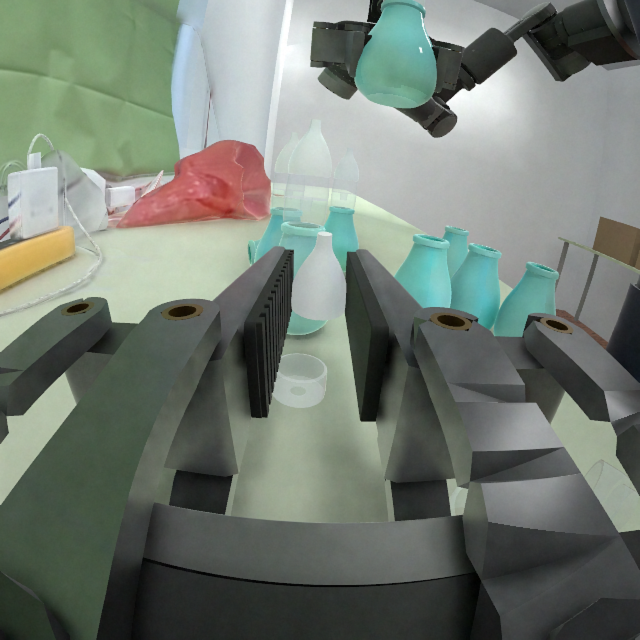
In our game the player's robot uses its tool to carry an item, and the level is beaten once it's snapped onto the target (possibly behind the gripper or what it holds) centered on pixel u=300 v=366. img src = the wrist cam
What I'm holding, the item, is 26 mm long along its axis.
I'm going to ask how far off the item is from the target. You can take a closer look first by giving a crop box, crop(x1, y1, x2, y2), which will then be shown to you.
crop(210, 180, 420, 390)
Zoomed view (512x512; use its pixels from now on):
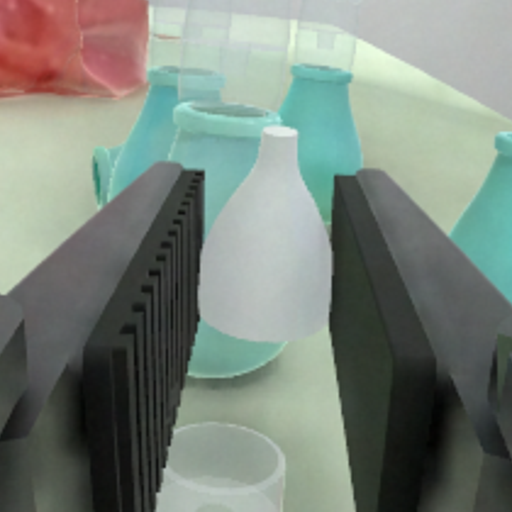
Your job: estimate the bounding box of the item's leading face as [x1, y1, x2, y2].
[194, 273, 331, 343]
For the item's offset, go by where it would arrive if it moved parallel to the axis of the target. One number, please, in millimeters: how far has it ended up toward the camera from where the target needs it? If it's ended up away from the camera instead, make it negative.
-7.5 mm
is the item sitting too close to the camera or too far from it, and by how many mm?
too far from the camera, 7.5 mm
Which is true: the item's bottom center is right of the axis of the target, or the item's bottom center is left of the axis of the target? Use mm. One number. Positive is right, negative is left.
3.6
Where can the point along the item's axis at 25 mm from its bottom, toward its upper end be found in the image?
[280, 138]
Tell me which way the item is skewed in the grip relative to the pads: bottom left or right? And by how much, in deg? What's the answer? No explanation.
Left, 3 deg
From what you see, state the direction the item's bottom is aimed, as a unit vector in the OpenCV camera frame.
[-0.09, 0.84, 0.53]
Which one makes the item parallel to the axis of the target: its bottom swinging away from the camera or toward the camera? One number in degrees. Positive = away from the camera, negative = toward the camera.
-7
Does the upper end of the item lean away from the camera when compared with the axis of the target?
No
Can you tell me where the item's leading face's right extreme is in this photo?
[331, 312]
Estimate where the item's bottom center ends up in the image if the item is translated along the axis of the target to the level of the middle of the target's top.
[247, 430]
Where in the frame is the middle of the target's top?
[220, 454]
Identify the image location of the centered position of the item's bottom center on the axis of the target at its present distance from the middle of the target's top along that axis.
[234, 324]
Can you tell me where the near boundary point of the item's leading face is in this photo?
[260, 342]
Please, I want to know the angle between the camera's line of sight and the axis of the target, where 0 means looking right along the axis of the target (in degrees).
57 deg
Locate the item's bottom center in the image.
[263, 306]
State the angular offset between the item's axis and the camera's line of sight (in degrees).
60 deg
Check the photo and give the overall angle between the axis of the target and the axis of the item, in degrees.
7 deg
